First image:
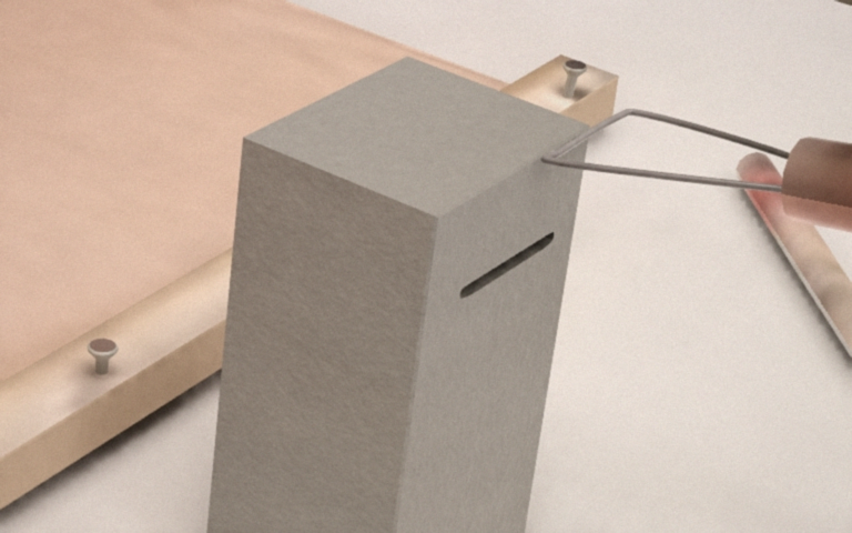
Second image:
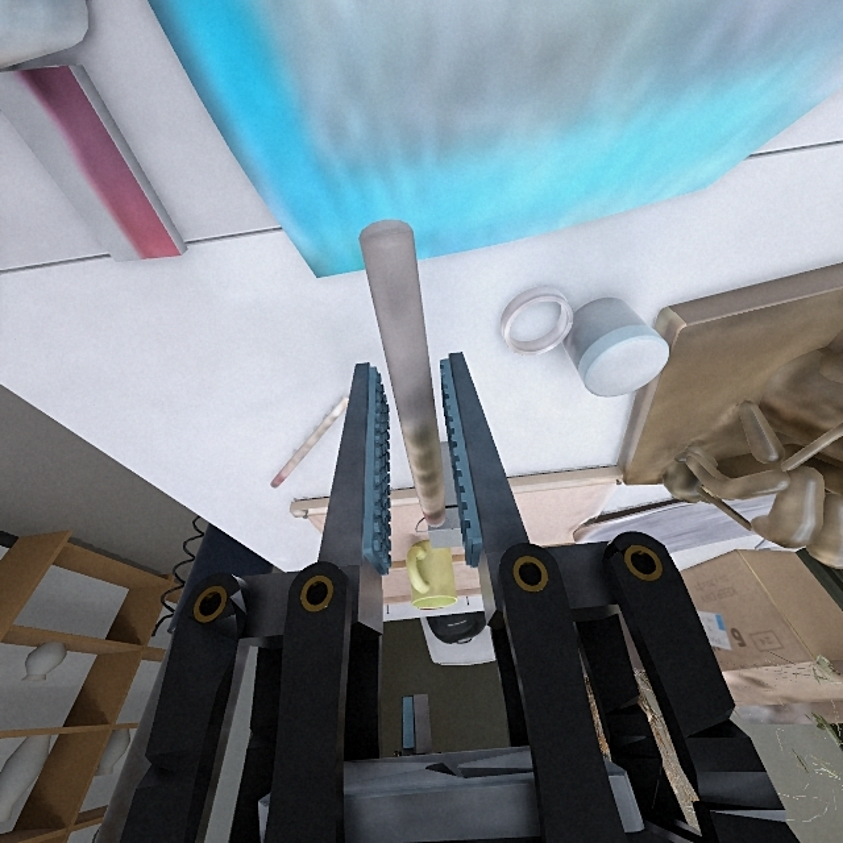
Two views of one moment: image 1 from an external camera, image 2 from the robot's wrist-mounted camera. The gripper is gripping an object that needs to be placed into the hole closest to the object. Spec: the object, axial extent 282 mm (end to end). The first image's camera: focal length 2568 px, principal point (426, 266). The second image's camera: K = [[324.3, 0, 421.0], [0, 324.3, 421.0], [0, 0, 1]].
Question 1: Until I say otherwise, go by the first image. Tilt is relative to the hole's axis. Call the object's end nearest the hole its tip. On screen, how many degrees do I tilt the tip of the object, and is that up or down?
9.1°, up

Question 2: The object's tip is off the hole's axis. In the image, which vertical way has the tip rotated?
Down

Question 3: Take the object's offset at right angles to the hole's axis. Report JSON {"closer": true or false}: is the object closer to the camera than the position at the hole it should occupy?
{"closer": false}

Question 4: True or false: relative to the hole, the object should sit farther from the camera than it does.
False

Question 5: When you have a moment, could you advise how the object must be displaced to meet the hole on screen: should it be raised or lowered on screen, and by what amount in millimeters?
Lowered, 31 mm

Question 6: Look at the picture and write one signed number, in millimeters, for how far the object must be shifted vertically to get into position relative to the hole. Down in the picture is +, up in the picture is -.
+31 mm

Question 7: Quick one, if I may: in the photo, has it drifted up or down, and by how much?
Up, 31 mm

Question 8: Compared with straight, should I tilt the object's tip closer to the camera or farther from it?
Closer to the camera.

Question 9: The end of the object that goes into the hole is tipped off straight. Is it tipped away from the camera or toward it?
away

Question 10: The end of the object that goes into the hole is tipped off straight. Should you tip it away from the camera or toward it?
toward
